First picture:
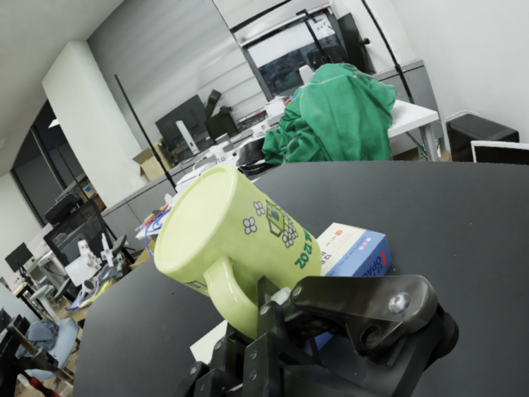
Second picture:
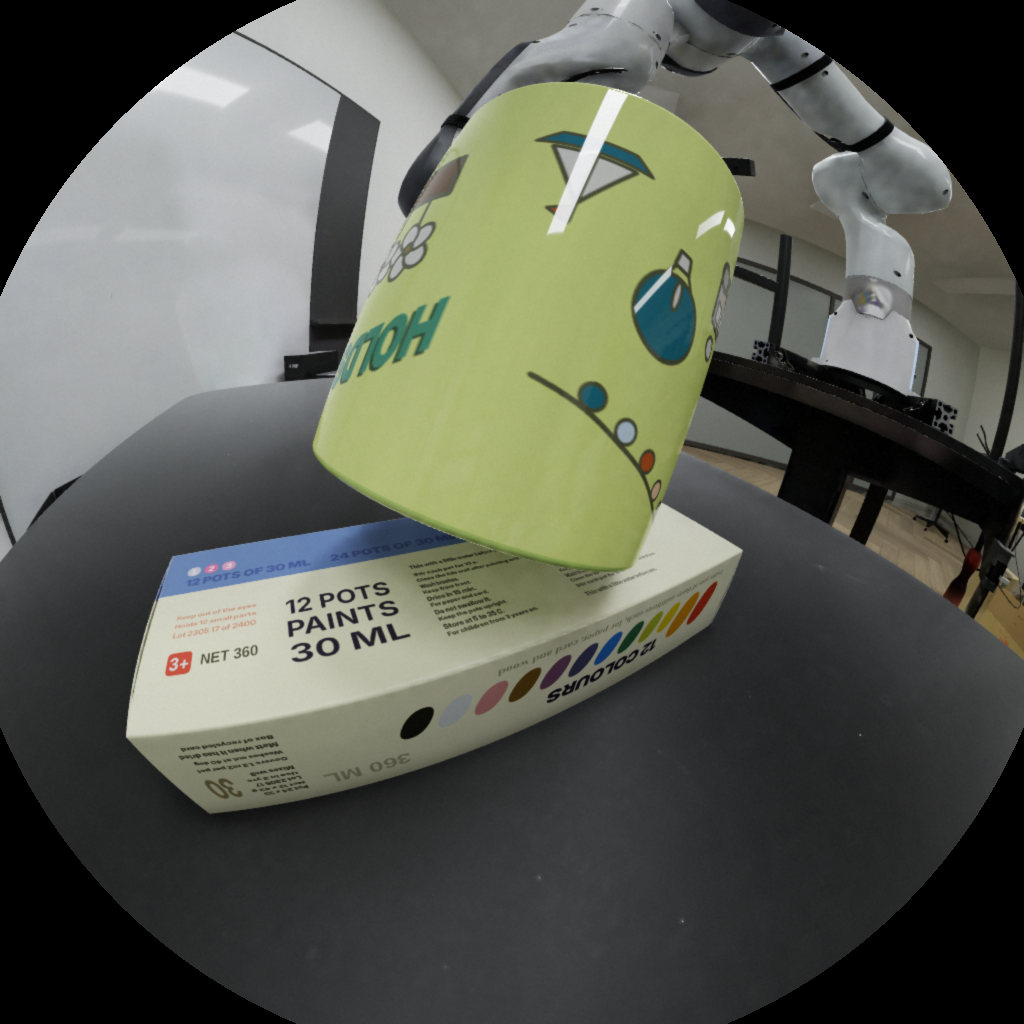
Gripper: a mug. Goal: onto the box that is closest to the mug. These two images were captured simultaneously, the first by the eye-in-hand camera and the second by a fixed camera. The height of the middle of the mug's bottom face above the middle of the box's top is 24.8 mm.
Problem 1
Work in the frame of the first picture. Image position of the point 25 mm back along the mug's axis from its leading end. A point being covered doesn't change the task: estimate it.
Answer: [259, 260]
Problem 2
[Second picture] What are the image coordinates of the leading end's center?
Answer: [477, 495]
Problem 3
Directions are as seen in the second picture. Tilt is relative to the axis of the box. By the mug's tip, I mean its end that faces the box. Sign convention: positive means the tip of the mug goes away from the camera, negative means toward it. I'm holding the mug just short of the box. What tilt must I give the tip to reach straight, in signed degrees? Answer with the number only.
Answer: 14
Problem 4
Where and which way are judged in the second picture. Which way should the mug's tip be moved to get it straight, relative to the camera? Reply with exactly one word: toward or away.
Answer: away
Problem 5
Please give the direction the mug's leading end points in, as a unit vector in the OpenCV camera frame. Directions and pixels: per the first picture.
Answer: [0.64, 0.56, 0.52]
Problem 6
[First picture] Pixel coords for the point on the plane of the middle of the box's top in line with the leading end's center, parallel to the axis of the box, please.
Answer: [290, 290]
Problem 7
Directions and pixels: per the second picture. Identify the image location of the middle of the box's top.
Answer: [481, 561]
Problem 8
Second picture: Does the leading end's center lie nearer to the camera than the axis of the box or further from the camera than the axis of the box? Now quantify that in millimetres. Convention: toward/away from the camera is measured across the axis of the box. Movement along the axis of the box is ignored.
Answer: 7 mm nearer
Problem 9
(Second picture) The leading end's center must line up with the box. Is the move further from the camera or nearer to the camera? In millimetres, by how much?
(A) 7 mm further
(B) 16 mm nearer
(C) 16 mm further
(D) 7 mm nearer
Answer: A
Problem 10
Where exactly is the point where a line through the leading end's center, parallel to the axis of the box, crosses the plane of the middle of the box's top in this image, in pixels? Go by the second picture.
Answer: [472, 574]
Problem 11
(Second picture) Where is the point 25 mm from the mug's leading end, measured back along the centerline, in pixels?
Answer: [511, 403]
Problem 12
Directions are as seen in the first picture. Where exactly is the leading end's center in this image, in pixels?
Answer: [278, 272]
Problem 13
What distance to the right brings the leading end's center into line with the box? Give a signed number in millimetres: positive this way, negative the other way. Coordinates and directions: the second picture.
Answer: 2
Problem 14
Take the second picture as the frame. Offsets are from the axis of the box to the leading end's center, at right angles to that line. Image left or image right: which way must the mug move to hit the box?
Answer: Image right
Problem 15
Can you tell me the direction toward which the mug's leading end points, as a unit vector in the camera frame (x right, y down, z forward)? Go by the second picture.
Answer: [-0.35, 0.92, 0.18]
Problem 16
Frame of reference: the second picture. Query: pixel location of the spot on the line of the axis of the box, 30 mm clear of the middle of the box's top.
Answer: [488, 468]
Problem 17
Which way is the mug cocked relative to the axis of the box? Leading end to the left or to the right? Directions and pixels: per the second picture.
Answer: left
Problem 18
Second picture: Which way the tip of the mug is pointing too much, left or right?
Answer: It points too much to the left.
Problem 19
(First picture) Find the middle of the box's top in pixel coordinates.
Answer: [289, 296]
